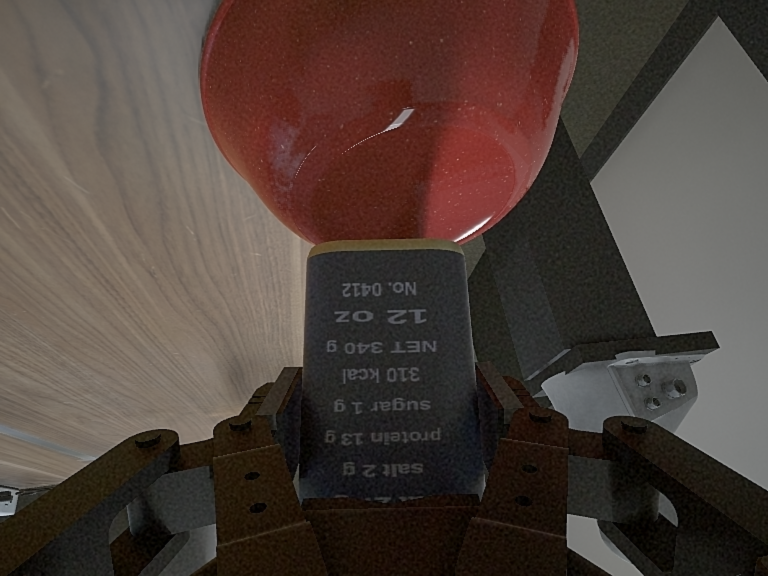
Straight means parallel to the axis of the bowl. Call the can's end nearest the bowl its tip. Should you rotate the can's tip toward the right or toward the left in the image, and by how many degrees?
Toward the left, 9°
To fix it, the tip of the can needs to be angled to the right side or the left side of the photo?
It needs to be angled to the left side.
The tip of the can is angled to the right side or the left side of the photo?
It is angled to the right side.
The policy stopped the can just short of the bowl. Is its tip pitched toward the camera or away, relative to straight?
Its tip is pitched toward the camera.
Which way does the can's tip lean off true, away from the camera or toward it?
Toward
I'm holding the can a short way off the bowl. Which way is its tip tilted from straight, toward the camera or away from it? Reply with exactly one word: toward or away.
toward
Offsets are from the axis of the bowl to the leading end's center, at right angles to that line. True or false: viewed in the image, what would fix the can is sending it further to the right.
True
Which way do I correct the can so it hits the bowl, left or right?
right
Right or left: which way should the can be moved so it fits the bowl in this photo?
right
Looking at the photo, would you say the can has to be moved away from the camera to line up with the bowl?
Yes
